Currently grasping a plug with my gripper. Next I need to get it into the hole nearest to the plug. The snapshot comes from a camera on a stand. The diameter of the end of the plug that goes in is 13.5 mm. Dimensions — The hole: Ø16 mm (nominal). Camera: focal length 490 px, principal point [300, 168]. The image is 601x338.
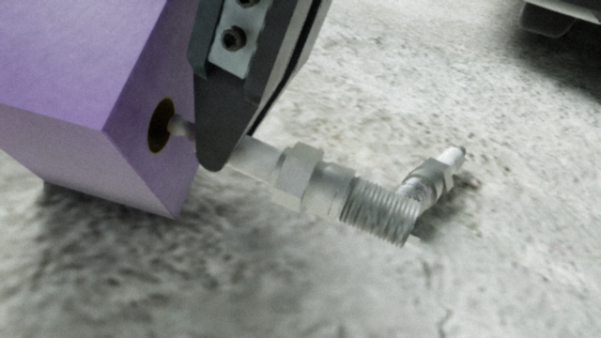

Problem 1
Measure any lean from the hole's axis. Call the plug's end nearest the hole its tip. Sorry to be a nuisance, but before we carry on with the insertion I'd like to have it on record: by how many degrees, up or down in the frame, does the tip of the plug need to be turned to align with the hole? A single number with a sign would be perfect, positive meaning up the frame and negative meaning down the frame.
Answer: -7.6°
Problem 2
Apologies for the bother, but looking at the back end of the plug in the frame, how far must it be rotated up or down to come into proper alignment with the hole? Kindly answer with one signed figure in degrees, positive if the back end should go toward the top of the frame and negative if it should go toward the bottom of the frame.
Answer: +7.6°
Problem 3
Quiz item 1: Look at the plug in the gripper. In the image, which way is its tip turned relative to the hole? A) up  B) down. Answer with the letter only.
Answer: A
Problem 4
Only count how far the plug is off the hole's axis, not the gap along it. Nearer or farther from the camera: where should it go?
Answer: nearer
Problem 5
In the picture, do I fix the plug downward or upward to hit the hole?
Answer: Fix it downward in the picture.
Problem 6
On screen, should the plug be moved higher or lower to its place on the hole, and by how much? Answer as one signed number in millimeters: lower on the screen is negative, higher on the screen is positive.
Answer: -1.6 mm
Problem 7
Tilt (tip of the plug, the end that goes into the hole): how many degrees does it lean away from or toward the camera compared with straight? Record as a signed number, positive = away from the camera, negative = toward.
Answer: 2.1°
